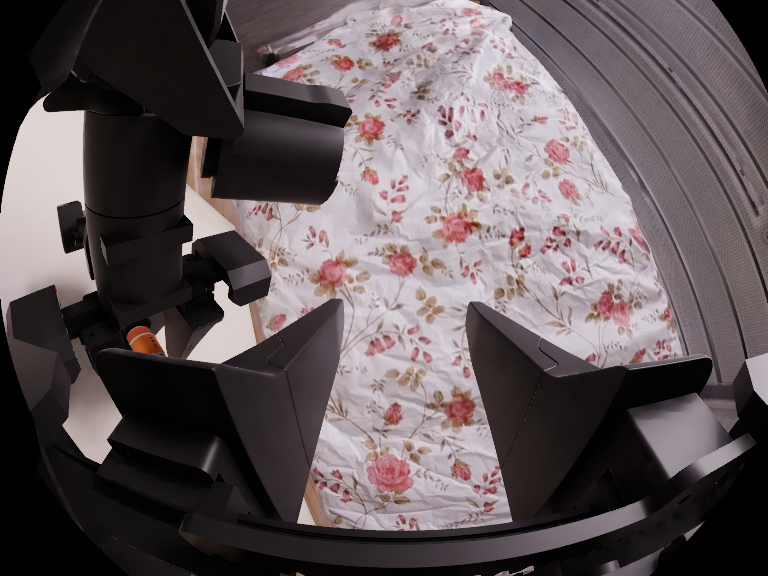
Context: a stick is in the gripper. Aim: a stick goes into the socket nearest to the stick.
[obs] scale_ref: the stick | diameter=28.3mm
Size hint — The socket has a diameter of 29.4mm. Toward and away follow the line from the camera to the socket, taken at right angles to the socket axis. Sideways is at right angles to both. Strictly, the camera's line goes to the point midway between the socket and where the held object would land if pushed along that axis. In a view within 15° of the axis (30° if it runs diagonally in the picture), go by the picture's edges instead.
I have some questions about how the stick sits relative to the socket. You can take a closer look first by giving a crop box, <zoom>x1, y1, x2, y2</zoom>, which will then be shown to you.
<zoom>90, 280, 190, 380</zoom>
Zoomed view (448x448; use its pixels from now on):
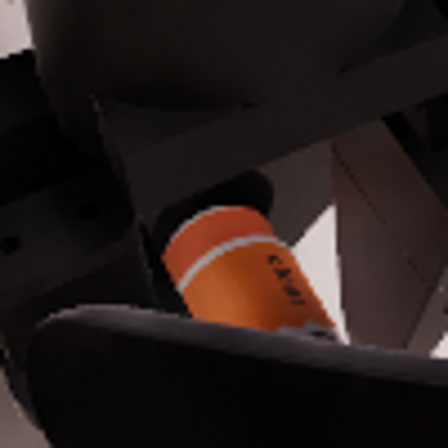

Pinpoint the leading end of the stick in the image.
(211,245)

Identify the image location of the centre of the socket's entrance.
(212,218)

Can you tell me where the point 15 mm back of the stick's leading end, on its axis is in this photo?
(241,301)

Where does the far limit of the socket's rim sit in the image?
(229,252)

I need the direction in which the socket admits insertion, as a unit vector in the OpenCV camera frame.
[-0.69, -0.70, 0.18]

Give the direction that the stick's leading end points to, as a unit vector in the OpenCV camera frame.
[-0.73, -0.63, 0.25]

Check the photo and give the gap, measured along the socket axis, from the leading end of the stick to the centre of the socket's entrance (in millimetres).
6.0 mm

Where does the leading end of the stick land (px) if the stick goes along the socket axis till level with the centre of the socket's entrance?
(199,222)

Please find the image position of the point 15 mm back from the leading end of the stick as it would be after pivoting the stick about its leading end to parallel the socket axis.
(242,306)

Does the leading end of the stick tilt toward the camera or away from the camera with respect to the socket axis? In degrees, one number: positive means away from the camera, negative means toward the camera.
6.2

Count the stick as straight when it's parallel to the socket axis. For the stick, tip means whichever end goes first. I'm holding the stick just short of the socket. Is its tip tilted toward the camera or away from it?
Away from the camera.

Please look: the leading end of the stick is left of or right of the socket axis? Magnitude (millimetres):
left, 2.8 mm

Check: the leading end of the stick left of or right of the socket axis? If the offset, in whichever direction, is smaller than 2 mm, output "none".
left
